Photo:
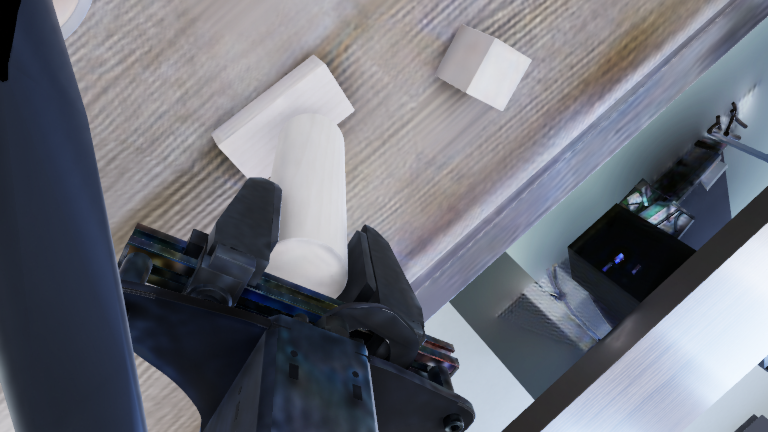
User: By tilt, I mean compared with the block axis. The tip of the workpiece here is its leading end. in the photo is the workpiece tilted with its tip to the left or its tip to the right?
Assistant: right

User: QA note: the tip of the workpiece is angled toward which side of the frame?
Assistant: Right

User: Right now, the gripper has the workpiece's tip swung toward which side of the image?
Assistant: Right

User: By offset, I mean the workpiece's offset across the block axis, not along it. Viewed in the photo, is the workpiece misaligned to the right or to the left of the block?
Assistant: Right

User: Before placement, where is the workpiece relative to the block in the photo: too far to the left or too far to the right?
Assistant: It's too far to the right.

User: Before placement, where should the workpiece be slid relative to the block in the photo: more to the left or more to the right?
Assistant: It should be slid more to the left.

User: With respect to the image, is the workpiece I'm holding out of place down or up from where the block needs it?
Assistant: down
